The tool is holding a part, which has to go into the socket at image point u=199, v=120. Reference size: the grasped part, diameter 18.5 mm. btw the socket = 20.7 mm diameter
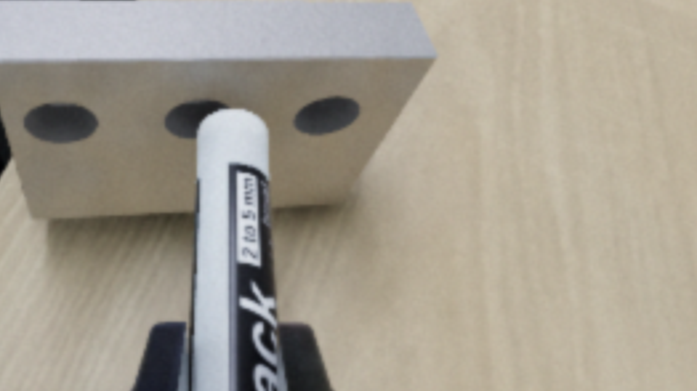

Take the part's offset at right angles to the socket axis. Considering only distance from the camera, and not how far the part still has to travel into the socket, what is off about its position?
It is too close to the camera

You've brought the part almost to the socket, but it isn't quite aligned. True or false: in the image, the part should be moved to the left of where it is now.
True

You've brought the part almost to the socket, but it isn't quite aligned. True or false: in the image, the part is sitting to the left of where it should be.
False

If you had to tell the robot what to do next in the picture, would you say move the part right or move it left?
I'd say move it left.

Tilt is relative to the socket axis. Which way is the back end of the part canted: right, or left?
It's canted left.

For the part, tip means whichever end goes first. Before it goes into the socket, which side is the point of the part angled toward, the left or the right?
It's angled toward the right.

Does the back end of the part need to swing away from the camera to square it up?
Yes

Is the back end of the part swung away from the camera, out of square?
No
